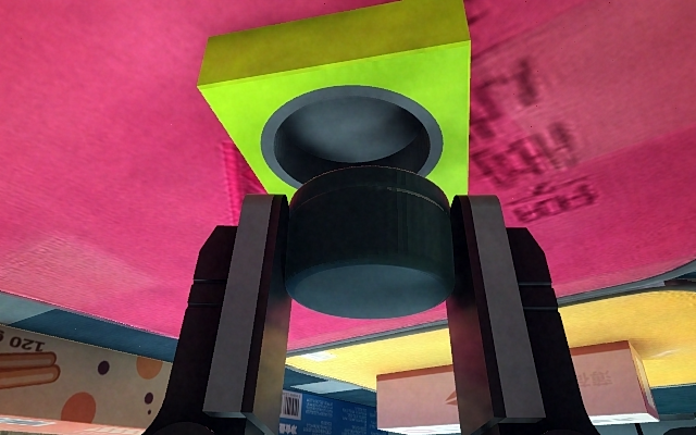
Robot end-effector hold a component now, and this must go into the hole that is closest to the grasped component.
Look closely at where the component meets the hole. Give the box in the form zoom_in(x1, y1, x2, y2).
zoom_in(210, 40, 550, 380)
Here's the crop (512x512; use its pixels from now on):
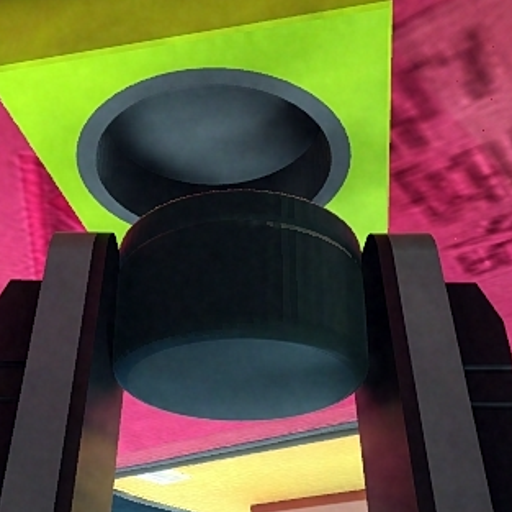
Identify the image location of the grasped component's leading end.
(239, 259)
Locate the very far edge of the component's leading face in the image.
(237, 312)
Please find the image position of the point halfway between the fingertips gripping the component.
(239, 315)
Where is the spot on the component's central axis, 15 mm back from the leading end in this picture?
(239, 364)
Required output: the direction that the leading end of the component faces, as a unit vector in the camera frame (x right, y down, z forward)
[0.02, -0.86, 0.50]
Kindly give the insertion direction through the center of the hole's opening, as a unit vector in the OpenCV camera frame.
[0.01, -0.86, 0.50]
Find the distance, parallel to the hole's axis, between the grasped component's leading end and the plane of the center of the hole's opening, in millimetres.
18.5 mm
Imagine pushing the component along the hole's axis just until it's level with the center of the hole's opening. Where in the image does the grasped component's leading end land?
(236, 150)
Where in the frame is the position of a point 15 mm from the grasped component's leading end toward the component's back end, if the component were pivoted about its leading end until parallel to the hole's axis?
(241, 365)
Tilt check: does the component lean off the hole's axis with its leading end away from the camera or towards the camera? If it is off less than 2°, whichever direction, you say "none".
none
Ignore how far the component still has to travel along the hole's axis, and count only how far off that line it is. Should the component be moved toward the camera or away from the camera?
away from the camera
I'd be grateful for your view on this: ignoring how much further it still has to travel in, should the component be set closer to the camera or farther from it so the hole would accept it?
farther
